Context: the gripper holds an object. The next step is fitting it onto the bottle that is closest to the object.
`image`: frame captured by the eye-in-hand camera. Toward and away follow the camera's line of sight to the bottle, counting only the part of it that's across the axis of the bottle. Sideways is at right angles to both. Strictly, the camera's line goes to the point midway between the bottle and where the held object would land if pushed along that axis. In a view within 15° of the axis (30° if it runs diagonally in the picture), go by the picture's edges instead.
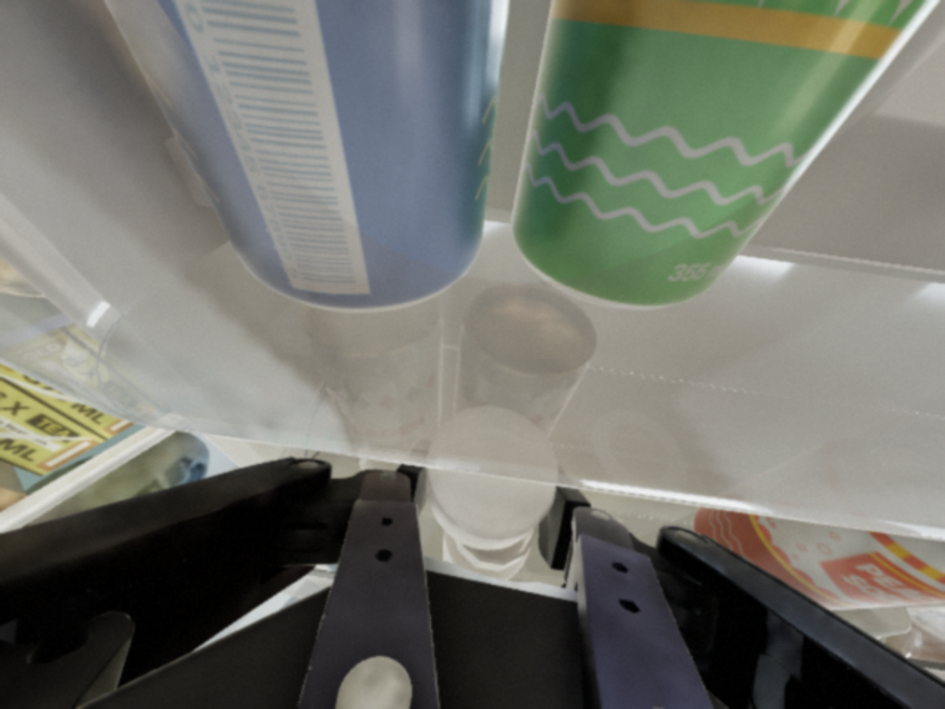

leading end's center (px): (486, 480)
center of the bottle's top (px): (495, 513)
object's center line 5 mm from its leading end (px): (487, 476)
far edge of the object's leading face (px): (507, 432)
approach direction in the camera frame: [-0.10, 0.68, 0.73]
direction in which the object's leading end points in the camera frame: [-0.09, 0.63, 0.77]
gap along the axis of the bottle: 31.2 mm
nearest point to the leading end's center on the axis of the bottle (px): (508, 488)
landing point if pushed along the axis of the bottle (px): (477, 507)
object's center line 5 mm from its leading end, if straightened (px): (488, 475)
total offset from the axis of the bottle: 8.5 mm
